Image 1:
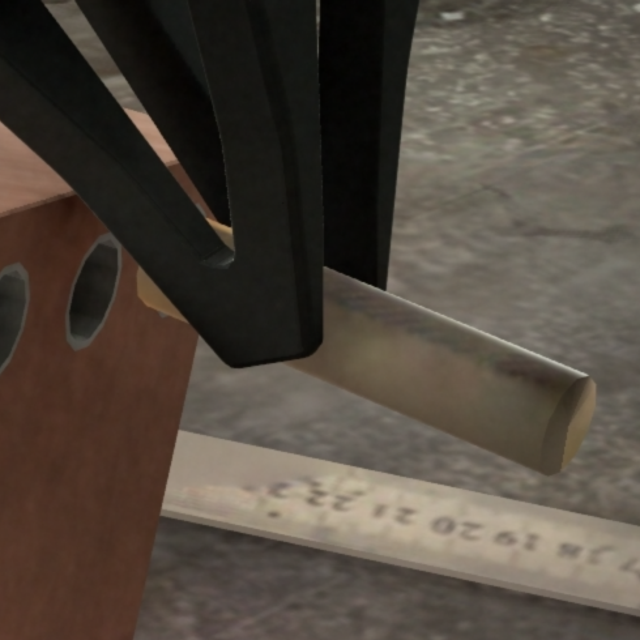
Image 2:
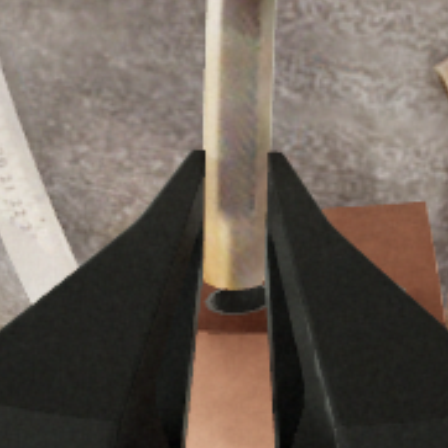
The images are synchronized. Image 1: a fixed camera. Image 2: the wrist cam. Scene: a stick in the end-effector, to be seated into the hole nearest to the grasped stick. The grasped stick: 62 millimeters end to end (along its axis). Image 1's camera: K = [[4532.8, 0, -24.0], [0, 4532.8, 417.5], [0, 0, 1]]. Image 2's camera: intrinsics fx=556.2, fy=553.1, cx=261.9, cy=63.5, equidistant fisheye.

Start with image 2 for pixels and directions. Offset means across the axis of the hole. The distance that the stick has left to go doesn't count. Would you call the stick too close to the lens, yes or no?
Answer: Yes

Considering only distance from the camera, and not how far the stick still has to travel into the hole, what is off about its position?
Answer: It is too close to the camera

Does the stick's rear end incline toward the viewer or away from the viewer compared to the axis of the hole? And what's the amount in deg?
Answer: Away, 1 degree

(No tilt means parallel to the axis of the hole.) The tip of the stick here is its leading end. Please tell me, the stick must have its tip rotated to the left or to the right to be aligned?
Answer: To the right.

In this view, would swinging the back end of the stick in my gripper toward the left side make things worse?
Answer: No
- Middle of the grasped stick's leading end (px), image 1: (165, 257)
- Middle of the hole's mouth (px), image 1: (93, 290)
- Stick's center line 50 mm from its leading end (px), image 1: (488, 390)
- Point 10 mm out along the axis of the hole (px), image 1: (160, 311)
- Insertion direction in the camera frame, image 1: [-0.88, -0.29, 0.37]
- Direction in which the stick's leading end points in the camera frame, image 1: [-0.81, -0.36, 0.47]
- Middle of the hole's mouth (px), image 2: (240, 298)
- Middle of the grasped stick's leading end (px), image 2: (233, 276)
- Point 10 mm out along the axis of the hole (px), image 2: (235, 261)
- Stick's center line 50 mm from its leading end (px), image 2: (238, 47)
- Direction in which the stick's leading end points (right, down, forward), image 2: [-0.03, 1.00, 0.04]
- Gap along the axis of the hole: 9.8 mm
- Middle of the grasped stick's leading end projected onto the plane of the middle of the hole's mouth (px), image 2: (239, 314)
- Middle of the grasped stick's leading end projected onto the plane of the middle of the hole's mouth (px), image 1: (100, 237)

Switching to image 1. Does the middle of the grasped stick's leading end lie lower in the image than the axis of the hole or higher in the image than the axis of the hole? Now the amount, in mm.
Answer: Higher, 7.1 mm

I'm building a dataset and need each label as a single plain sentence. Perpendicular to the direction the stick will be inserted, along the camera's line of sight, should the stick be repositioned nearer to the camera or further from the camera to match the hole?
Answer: It should be repositioned further from the camera.

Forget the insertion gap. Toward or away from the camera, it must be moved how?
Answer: Away from the camera
